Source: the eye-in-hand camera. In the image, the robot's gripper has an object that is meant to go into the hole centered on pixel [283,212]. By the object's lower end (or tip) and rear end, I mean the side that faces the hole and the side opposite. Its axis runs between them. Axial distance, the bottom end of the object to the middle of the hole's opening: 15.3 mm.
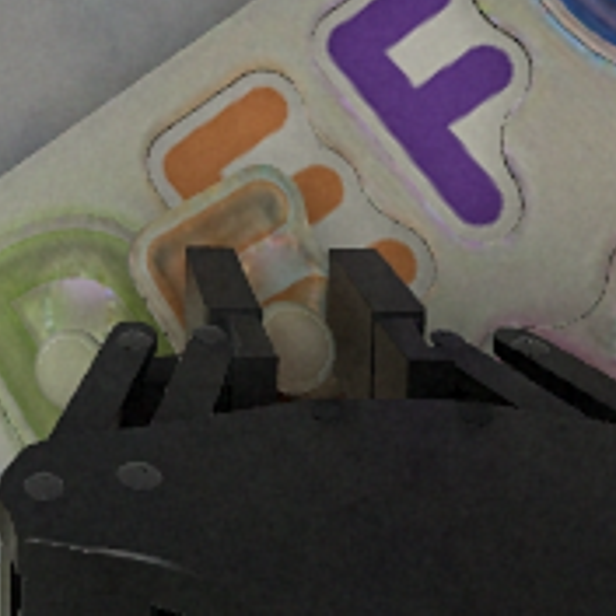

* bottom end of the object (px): (275, 328)
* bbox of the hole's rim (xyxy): [128, 49, 454, 391]
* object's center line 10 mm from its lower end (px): (290, 323)
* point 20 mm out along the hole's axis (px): (278, 203)
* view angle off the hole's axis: 4 degrees
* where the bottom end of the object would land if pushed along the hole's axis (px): (279, 326)
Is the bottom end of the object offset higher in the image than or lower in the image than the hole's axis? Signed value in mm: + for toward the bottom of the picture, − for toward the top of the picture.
18.3
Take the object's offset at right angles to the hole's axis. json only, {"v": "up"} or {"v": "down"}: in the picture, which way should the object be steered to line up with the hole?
{"v": "up"}
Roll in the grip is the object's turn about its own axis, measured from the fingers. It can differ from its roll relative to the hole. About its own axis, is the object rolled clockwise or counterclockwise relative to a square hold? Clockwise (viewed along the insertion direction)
counterclockwise
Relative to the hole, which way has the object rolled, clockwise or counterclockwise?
clockwise
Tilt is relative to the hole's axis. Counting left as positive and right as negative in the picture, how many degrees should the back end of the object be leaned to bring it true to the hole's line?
15°
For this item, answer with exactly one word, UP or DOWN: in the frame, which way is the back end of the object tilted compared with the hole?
UP
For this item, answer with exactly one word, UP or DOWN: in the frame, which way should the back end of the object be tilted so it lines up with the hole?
DOWN
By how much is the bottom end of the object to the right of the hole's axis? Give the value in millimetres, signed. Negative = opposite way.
-2.2
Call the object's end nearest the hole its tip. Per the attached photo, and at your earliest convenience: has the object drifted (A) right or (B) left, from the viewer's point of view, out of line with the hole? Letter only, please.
B
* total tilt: 16 degrees
